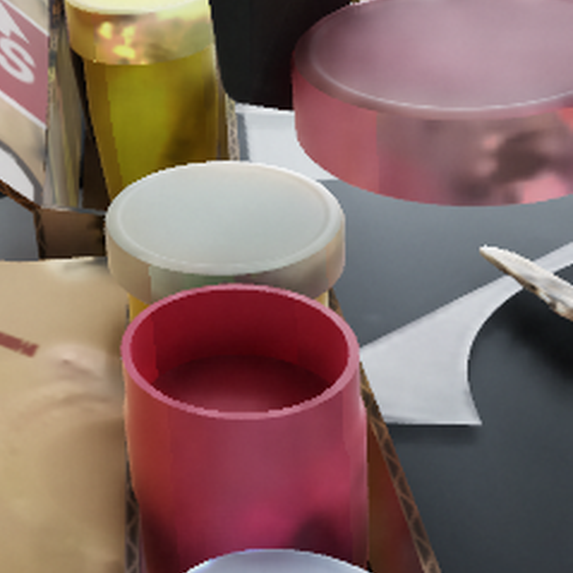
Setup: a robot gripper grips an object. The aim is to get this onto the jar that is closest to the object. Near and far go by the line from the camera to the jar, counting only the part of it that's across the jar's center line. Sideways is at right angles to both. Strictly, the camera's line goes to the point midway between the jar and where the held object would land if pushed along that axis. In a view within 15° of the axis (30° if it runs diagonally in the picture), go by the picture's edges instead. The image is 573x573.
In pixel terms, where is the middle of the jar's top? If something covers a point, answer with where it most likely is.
[236, 346]

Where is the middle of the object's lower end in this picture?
[461, 125]

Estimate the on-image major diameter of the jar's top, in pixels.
238 px

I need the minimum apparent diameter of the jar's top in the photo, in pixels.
135 px

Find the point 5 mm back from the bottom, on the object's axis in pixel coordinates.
[461, 80]

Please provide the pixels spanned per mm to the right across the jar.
9.5

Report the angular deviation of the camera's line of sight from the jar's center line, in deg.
54°

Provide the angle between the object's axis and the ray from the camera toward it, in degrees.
61°

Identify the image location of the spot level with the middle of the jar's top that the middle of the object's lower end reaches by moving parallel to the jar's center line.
[458, 337]

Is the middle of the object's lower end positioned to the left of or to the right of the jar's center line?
Right

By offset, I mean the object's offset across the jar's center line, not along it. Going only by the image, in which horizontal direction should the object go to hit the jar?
Leftward

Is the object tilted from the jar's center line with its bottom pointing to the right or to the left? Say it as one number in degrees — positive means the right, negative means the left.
1

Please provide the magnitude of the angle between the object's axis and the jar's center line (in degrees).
2°
